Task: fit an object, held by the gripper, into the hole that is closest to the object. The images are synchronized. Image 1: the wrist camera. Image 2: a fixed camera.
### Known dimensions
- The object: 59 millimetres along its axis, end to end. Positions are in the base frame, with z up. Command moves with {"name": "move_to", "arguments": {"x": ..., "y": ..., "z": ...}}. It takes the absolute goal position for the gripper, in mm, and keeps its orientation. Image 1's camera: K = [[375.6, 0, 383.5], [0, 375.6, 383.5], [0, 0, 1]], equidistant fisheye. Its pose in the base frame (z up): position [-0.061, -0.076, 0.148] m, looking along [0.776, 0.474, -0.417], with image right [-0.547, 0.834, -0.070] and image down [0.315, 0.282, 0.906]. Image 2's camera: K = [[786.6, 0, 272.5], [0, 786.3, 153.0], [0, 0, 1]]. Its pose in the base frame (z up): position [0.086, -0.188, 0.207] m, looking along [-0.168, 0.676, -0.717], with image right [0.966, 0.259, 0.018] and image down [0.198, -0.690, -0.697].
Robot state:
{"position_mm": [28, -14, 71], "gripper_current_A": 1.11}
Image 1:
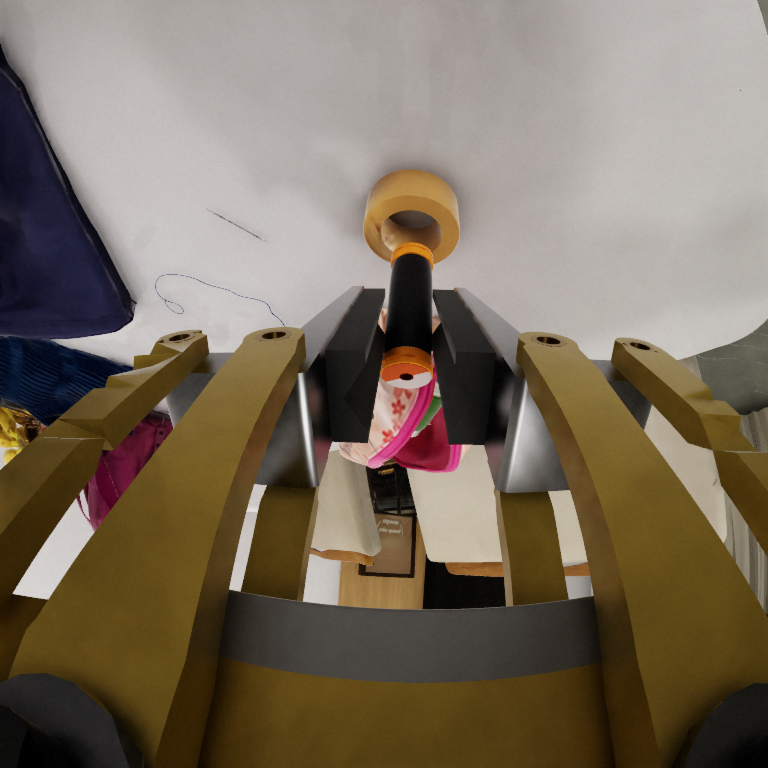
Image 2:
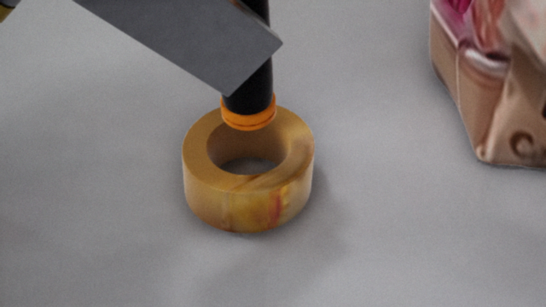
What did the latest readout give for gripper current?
1.11 A
